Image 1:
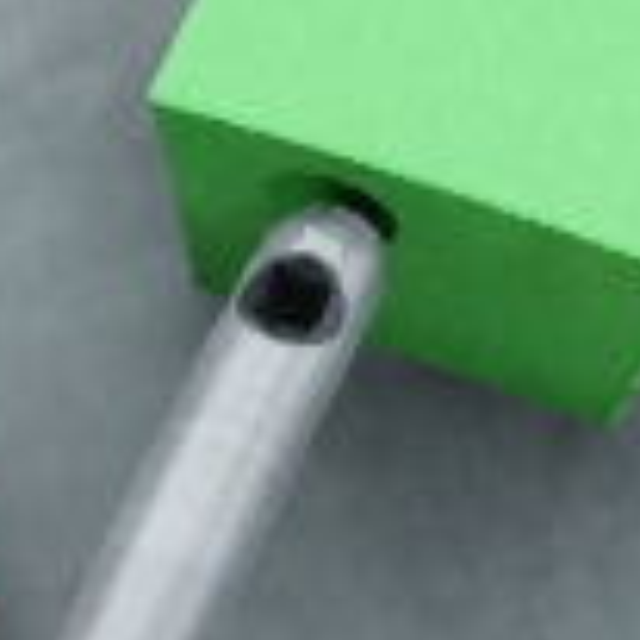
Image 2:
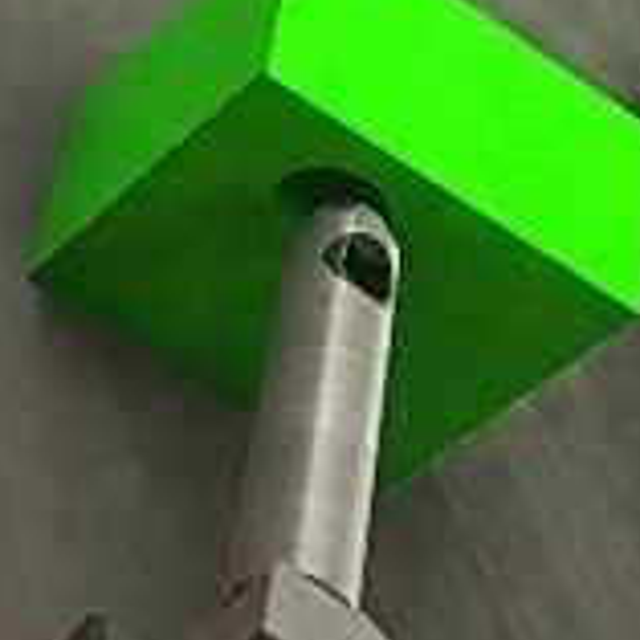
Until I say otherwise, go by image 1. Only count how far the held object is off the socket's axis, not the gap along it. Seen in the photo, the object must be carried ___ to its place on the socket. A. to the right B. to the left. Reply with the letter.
B
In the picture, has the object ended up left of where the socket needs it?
No
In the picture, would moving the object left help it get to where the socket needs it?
Yes
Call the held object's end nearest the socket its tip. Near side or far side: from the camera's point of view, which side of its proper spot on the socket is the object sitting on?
Near side
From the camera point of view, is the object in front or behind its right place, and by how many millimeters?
In front, 1 mm
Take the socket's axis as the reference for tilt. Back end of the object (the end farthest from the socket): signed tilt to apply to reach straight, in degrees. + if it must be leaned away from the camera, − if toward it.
8°
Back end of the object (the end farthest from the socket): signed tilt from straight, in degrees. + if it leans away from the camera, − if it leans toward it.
-8°
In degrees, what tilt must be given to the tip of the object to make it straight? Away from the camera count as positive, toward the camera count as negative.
-8°
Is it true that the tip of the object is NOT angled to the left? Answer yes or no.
yes
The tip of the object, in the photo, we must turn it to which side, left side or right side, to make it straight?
left
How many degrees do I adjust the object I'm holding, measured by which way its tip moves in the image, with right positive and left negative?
-5°
